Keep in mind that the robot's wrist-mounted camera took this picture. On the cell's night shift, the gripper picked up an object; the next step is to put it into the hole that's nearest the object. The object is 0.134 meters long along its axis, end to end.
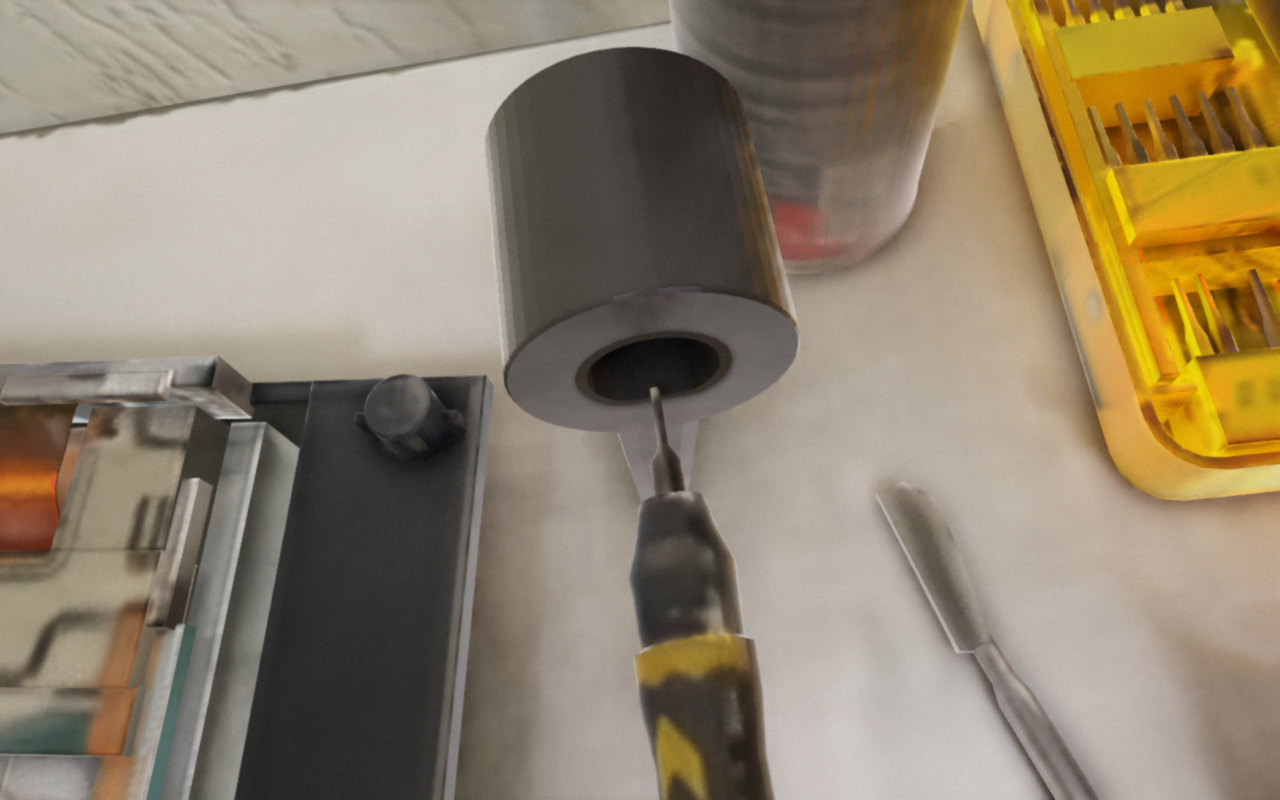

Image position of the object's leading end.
(654, 388)
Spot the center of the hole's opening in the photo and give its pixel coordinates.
(653, 371)
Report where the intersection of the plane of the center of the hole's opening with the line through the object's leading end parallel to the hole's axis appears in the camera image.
(653, 379)
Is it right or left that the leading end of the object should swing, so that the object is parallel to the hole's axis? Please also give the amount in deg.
1° left
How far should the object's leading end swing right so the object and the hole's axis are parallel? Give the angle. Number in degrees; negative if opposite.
-1
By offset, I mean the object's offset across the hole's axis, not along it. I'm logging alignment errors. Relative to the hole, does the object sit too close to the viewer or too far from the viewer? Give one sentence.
It sits too far from the viewer.
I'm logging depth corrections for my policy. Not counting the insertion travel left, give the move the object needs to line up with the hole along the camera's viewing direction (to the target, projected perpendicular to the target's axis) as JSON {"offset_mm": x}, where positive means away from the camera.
{"offset_mm": -2.3}
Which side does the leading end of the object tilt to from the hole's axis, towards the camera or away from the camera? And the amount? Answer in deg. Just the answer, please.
0°
